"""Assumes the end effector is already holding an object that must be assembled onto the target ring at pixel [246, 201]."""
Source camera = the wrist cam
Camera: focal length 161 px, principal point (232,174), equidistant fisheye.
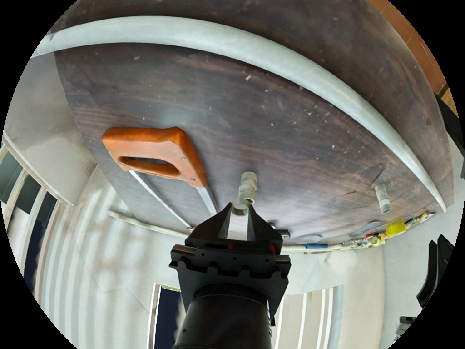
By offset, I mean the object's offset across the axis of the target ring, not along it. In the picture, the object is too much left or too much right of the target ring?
Too much left
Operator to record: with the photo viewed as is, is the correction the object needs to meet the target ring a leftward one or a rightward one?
Rightward
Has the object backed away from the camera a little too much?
No
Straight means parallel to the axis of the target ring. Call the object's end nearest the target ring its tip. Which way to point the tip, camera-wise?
Toward the camera.
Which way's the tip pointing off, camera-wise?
Away from the camera.
